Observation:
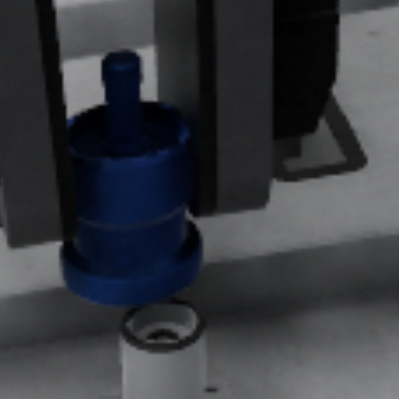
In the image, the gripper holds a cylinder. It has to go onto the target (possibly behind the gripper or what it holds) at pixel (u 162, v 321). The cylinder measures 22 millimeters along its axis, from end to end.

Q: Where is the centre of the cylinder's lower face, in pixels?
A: x=132, y=271
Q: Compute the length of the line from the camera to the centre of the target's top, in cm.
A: 14.7 cm
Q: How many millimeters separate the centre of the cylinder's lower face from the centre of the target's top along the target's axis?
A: 1.0 mm
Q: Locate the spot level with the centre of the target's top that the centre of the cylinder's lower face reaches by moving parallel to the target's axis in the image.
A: x=132, y=279
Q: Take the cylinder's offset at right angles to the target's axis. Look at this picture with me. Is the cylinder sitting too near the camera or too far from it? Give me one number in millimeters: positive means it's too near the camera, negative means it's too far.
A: -7.3 mm
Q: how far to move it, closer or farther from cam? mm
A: closer, 7.3 mm
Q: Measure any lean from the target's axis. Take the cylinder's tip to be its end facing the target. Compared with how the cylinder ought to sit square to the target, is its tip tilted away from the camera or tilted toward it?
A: Toward it
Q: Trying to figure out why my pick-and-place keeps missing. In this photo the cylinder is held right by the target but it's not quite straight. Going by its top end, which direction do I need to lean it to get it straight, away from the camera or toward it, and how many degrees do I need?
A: Toward the camera, 3.8°
